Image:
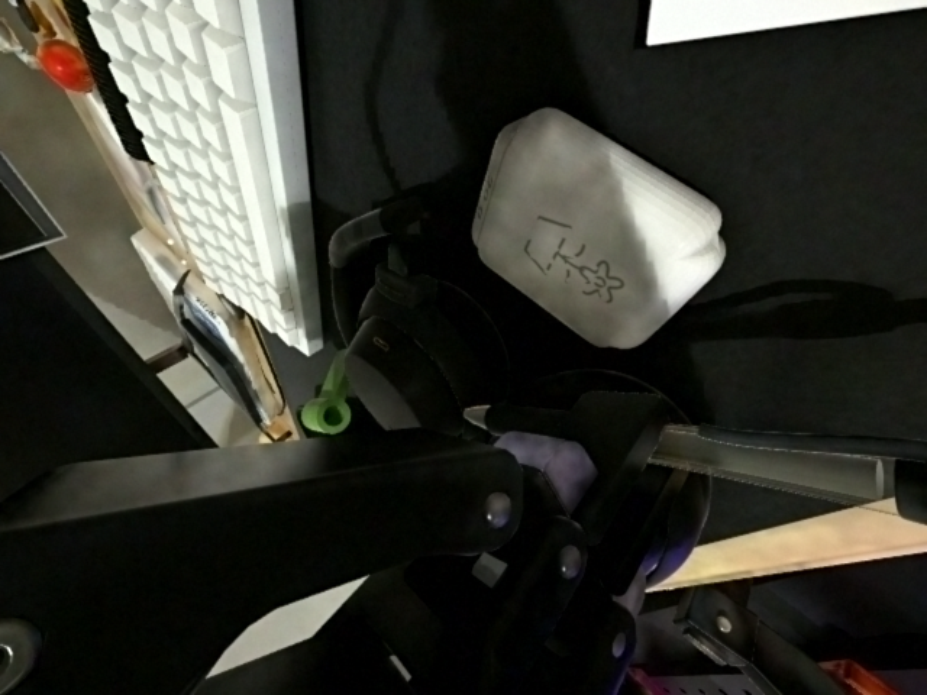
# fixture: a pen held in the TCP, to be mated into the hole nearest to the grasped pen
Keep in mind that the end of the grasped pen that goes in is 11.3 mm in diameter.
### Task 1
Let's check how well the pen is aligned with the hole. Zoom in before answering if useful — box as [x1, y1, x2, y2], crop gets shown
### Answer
[240, 210, 590, 560]
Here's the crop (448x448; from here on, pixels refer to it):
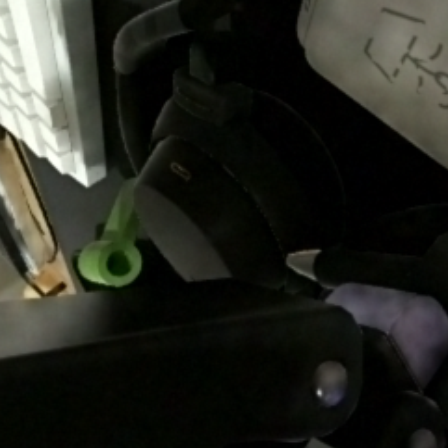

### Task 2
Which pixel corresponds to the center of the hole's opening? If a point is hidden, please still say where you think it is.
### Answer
(120, 263)

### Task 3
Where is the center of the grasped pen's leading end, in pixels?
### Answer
(290, 260)

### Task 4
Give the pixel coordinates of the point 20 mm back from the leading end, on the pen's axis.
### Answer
(334, 267)

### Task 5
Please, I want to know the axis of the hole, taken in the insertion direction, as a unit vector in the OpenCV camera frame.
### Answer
[-0.60, 0.10, 0.80]

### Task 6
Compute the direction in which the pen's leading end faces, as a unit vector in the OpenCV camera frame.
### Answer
[-0.58, 0.04, 0.81]

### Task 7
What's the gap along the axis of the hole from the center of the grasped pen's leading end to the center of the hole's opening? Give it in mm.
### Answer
Hard to tell from this far: probably 132 to 162 mm. A closer look would help.

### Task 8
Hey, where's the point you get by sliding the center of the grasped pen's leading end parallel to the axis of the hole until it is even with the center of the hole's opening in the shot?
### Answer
(122, 251)

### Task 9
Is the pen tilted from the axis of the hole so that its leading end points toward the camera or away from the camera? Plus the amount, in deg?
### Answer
0.5° away

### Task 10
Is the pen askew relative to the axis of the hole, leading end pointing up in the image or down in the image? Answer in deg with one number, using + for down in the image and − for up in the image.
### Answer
-3.8

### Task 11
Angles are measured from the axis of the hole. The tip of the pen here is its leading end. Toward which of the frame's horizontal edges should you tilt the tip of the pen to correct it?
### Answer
Toward the bottom edge
